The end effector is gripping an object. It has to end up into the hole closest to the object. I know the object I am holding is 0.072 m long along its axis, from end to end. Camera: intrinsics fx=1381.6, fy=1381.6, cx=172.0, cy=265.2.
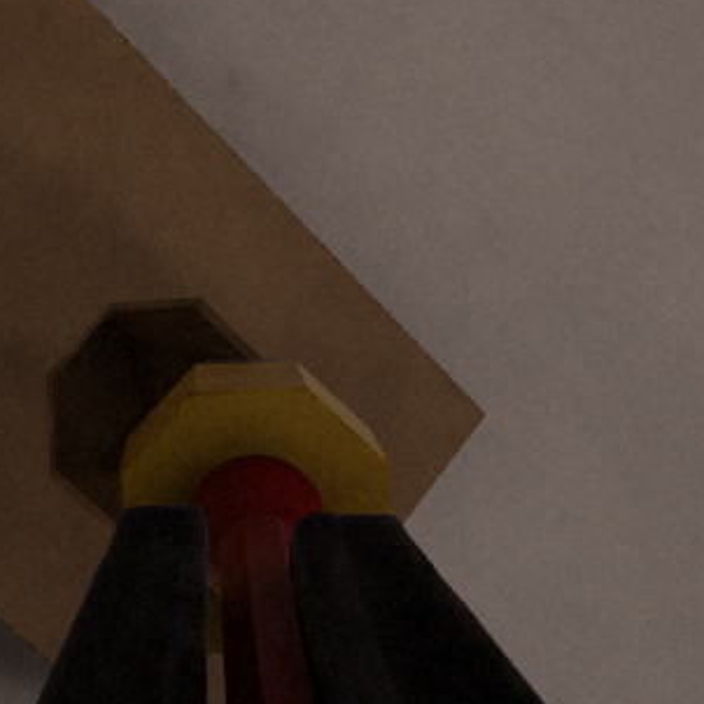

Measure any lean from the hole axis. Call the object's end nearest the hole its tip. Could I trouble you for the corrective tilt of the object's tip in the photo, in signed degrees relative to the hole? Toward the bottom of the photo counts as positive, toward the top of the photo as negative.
+12°
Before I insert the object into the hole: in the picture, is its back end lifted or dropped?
Dropped
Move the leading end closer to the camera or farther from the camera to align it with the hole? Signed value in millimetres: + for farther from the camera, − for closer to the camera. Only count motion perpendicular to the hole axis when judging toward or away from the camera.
-1.6
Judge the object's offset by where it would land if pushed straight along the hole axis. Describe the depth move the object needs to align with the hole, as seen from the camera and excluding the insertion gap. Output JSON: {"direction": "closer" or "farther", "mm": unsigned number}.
{"direction": "closer", "mm": 1.6}
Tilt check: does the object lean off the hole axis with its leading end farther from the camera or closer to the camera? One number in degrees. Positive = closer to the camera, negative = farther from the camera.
-20
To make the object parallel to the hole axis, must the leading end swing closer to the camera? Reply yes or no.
Yes
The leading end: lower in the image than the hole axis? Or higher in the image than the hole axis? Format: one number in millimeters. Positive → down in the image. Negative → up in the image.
-0.6
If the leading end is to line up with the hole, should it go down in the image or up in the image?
Down
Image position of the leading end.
[243, 437]
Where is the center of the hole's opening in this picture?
[159, 416]
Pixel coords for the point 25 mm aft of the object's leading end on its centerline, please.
[253, 505]
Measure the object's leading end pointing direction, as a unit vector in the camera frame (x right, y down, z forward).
[0.02, -0.10, 1.00]
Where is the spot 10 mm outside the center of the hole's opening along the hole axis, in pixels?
[194, 427]
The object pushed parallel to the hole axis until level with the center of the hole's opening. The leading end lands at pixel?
[174, 415]
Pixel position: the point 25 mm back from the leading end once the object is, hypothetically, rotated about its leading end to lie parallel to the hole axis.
[369, 479]
